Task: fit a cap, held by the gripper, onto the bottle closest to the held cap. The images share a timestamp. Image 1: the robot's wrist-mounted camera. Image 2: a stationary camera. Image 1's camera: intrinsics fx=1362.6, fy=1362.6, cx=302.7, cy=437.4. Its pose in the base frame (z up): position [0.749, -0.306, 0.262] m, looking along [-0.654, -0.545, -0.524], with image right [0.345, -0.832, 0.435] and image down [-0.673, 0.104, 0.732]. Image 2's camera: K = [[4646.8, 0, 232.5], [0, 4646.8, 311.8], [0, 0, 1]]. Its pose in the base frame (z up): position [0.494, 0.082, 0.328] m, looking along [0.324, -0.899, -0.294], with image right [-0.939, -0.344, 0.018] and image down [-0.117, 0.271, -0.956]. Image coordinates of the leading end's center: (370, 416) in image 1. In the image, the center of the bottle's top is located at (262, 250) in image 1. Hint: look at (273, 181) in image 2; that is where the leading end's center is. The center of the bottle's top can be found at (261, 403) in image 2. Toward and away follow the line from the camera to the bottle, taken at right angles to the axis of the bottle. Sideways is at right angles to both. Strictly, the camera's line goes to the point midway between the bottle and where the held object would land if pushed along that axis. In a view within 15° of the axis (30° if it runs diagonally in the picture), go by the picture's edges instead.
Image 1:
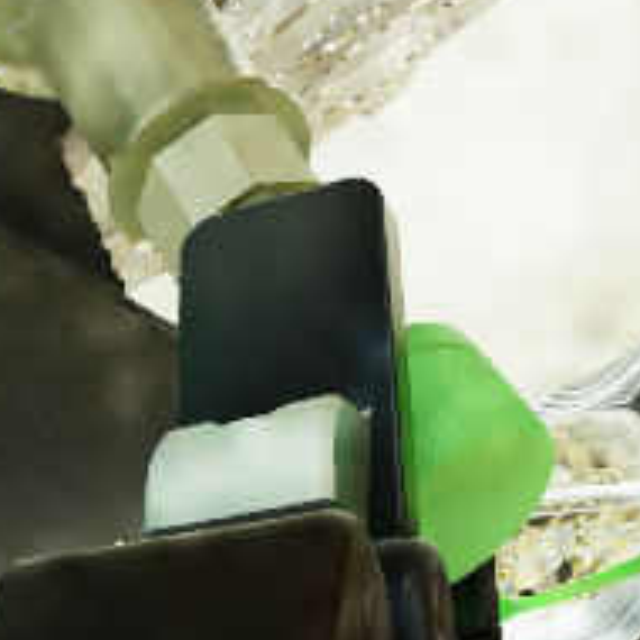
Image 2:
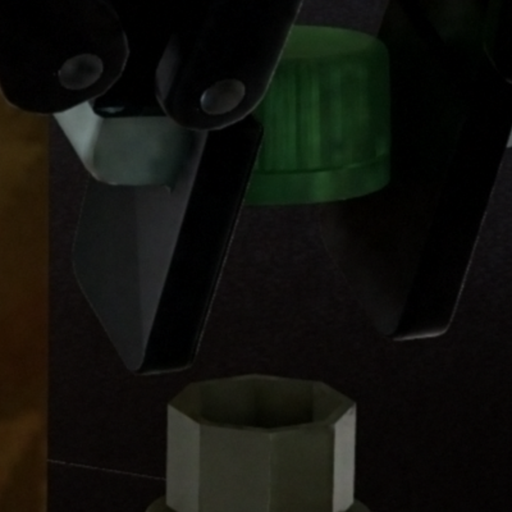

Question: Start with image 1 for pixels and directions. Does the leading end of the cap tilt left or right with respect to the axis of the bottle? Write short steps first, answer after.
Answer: Leading end at (370, 416)
10 mm back along its center line: (423, 484)
If it were straight, that would be at (416, 488)
The difference has a component of 7.9 px right
At about 9.94 px/mm, that's 7.9 / 9.94 = 0.8 mm
Its back end leans asin(0.8 / 10) = 5° that way, so its leading end points left
Answer: Left
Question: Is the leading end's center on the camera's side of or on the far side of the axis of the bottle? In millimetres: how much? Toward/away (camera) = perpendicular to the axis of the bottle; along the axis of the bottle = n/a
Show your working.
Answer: Image 1: leading end at (370, 416), bottle at (262, 250)
Image 2: leading end at (273, 181), bottle at (261, 403)
Let g be the gap along the axis, d the offset away from image 1's camera, and s the offset to the right in image 1
s ≈ 0.3 mm
In image 1 it looks 20.6 mm out along the axis: 0.78 g + 0.63 d = 20.6
In image 2 it looks 0.7 mm across the axis (right is positive): 0.92 d - 0.4 s = 0.7
Solving: g = 25.7 mm, d = 0.9 mm
Answer: Far side, 0.9 mm
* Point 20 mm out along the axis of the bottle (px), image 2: (265, 233)
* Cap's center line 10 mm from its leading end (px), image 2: (272, 93)
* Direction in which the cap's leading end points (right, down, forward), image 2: [0.01, 0.97, 0.22]
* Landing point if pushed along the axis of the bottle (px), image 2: (268, 401)
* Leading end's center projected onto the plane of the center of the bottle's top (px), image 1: (267, 253)
